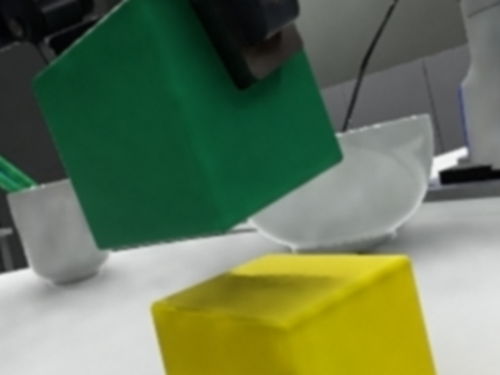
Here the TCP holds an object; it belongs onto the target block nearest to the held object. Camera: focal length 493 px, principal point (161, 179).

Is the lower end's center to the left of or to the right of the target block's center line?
left

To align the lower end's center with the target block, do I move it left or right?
right

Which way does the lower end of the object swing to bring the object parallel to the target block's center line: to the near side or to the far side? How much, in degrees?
near side, 3°

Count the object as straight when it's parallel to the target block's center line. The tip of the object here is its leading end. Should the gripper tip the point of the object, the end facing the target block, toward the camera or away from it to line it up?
Toward the camera

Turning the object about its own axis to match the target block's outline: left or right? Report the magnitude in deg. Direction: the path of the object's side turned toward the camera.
left, 5°

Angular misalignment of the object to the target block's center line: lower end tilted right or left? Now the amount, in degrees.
right, 8°

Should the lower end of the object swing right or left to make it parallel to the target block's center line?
left
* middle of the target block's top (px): (273, 279)
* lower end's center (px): (218, 208)
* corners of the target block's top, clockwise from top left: (146, 303), (267, 252), (412, 253), (282, 325)
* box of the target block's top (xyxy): [146, 252, 412, 325]
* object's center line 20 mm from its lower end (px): (191, 137)
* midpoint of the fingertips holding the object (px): (200, 114)
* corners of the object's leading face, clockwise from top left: (96, 253), (214, 193), (348, 160), (226, 234)
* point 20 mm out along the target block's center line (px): (255, 205)
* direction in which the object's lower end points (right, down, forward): [0.36, 0.93, 0.05]
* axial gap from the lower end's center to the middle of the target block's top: 21 mm
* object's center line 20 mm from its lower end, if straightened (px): (201, 134)
